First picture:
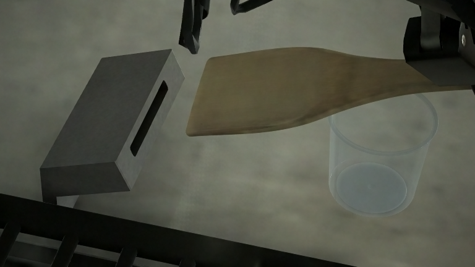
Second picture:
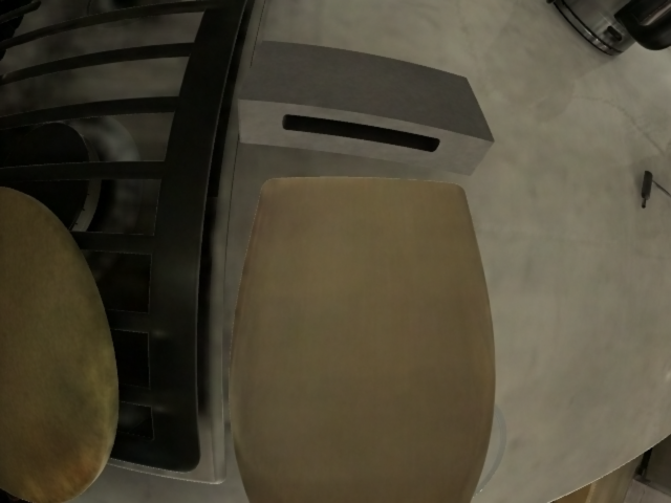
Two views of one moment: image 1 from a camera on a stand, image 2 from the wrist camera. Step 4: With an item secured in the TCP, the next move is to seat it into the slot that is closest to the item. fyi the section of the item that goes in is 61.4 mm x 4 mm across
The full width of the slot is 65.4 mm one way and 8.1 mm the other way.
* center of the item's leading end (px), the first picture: [195, 96]
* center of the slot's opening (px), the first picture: [149, 117]
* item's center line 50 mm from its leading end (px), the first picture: [272, 89]
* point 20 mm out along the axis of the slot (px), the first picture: [178, 114]
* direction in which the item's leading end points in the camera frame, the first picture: [-0.90, 0.07, 0.43]
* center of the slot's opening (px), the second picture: [363, 132]
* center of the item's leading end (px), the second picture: [364, 178]
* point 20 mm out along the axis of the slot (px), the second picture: [365, 167]
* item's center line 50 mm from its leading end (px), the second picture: [364, 353]
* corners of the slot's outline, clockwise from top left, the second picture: [282, 113], [441, 139], [434, 152], [281, 129]
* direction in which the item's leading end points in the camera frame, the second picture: [0.04, -0.88, 0.47]
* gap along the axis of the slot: 39 mm
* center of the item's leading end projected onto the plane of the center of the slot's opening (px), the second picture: [361, 100]
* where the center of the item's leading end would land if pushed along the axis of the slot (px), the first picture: [137, 103]

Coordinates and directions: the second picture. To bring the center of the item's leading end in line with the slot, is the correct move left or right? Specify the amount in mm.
0 mm

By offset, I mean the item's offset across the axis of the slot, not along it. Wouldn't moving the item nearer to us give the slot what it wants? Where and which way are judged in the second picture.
No

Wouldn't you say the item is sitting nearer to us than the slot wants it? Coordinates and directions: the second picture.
Yes

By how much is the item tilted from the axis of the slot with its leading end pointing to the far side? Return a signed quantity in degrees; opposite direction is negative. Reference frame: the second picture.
-1

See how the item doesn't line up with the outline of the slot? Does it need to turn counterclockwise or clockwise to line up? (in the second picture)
clockwise
